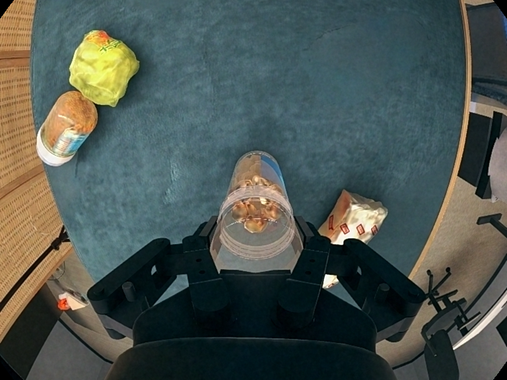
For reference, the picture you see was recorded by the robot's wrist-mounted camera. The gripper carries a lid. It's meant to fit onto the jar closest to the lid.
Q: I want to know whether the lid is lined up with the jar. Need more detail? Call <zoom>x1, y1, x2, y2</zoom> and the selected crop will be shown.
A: <zoom>180, 150, 350, 320</zoom>
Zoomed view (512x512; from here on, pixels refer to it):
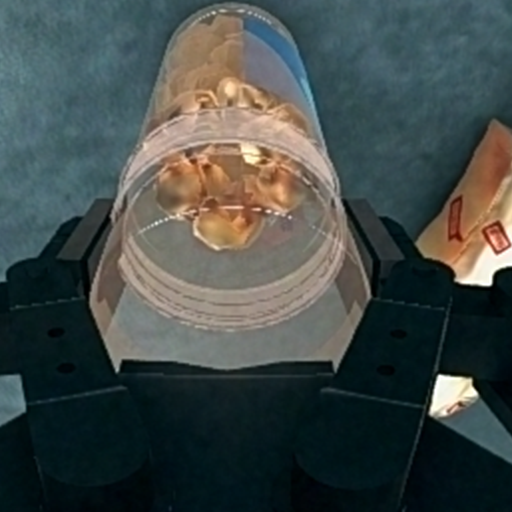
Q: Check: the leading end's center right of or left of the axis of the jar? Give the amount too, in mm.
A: Right, 1 mm
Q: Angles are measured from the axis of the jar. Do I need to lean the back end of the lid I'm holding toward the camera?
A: No.
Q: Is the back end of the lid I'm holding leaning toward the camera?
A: Yes.
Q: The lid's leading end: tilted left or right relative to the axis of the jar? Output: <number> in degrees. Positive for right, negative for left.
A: -1
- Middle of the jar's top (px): (228, 245)
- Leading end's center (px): (230, 284)
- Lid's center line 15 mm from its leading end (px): (230, 328)
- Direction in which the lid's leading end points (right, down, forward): [0.01, -0.34, 0.94]
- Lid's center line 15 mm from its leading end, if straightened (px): (229, 334)
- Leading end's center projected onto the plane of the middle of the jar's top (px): (231, 246)
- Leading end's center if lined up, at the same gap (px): (227, 283)
